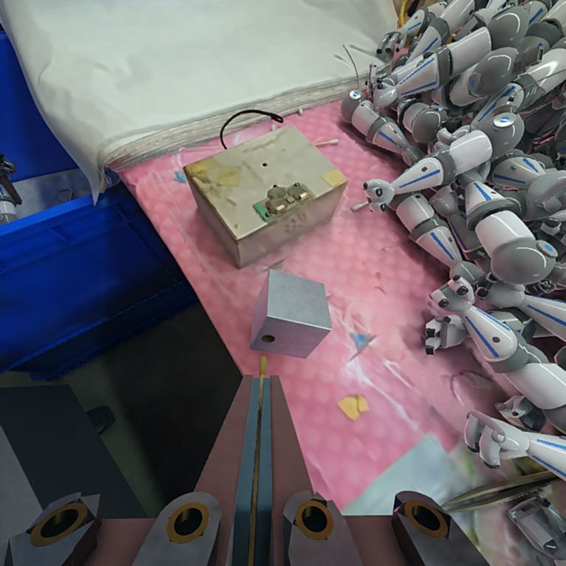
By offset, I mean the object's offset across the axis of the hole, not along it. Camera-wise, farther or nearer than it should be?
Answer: Nearer
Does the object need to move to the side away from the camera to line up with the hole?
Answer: Yes
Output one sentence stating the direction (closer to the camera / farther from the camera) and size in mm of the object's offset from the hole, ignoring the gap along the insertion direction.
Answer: The object is 6 mm closer to the camera.
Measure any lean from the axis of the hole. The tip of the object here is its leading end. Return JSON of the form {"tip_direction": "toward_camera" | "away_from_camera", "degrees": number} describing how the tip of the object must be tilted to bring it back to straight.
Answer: {"tip_direction": "toward_camera", "degrees": 16}
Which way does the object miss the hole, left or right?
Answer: left
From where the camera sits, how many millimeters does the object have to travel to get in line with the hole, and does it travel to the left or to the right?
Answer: 2 mm, to the right
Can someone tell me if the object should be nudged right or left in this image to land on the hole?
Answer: It should be nudged right.
